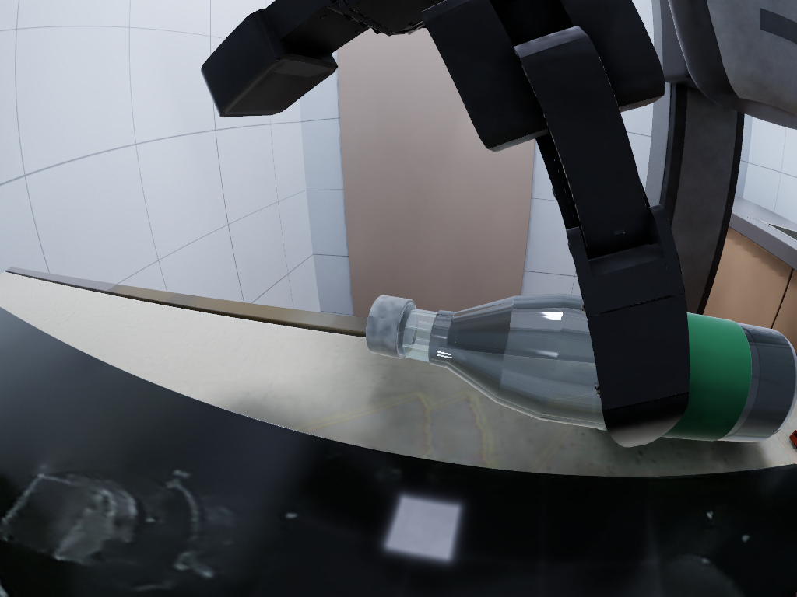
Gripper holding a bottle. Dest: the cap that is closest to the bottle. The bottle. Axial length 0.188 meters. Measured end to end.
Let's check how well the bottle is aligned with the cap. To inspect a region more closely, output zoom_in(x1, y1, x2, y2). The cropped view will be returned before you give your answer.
zoom_in(390, 200, 660, 470)
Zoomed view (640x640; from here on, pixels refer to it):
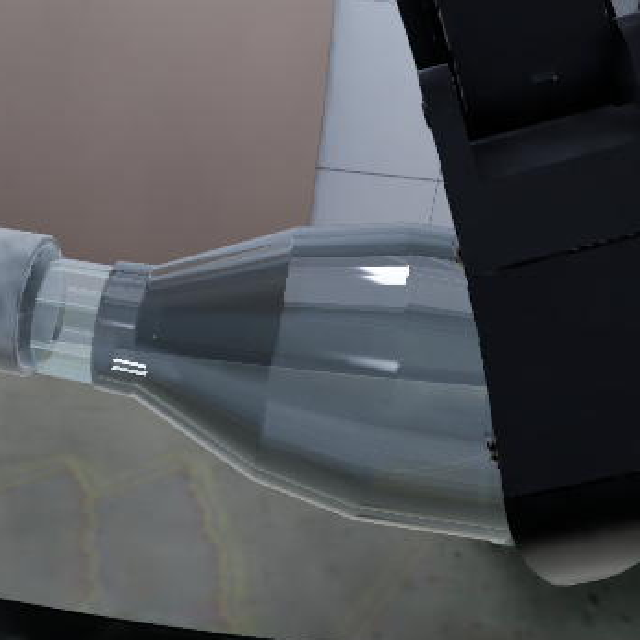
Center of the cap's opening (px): [40, 306]
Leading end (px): [50, 314]
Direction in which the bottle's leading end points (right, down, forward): [-0.93, -0.14, 0.33]
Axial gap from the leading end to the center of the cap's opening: 2.8 mm
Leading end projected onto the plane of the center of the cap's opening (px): [37, 312]
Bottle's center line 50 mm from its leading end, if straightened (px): [302, 359]
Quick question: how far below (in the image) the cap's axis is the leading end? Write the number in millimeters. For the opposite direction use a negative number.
1.2
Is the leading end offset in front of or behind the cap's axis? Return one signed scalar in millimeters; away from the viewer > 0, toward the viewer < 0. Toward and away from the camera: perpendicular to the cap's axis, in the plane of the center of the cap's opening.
-1.5
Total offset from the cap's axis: 1.9 mm
